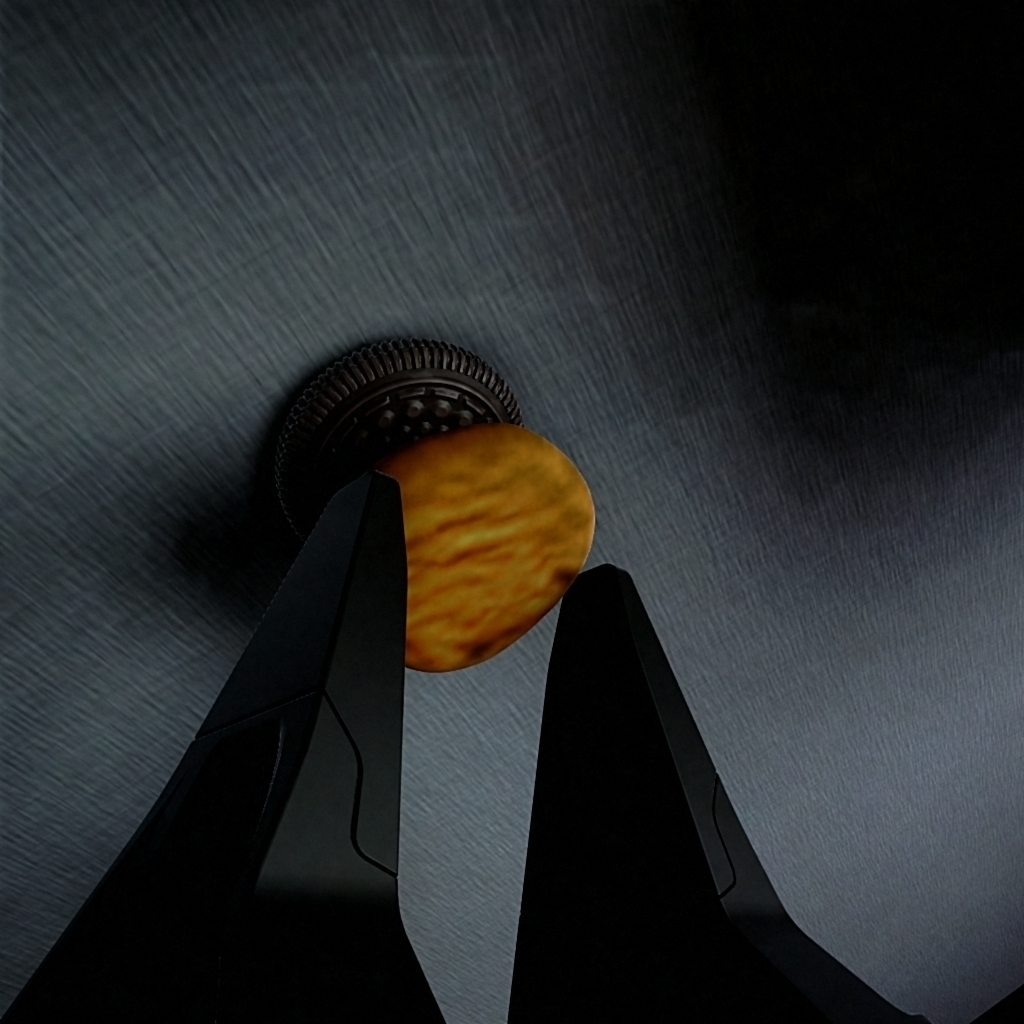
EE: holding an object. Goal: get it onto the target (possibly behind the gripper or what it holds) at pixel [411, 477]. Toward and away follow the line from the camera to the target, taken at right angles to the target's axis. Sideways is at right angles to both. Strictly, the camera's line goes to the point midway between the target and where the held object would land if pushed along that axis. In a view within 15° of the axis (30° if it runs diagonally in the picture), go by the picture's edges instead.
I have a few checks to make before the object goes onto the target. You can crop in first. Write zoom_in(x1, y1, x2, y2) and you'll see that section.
zoom_in(270, 370, 730, 830)
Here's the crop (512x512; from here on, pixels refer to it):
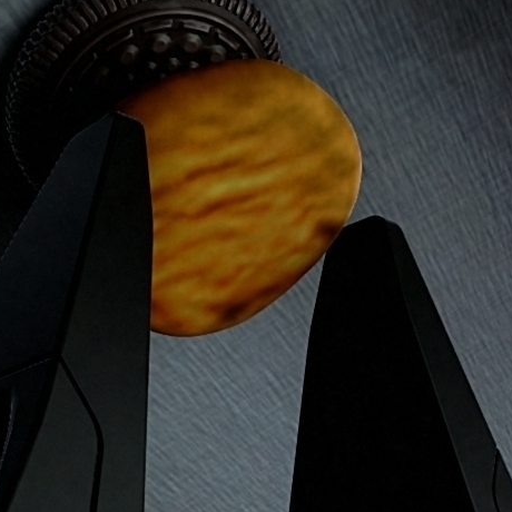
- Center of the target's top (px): (156, 119)
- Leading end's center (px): (206, 192)
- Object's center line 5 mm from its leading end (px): (219, 212)
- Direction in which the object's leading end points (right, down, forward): [-0.42, -0.52, 0.75]
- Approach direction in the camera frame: [-0.40, -0.53, 0.74]
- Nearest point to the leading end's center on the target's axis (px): (196, 182)
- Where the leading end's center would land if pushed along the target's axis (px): (166, 130)
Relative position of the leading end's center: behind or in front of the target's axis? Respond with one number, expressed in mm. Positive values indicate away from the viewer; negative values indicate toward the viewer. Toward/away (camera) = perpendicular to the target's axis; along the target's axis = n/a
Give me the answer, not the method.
2.7
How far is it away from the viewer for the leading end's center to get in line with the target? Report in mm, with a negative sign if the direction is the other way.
-2.7
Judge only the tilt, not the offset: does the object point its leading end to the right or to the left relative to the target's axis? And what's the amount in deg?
1.0° left
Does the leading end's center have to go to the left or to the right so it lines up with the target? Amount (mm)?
0.4 mm left
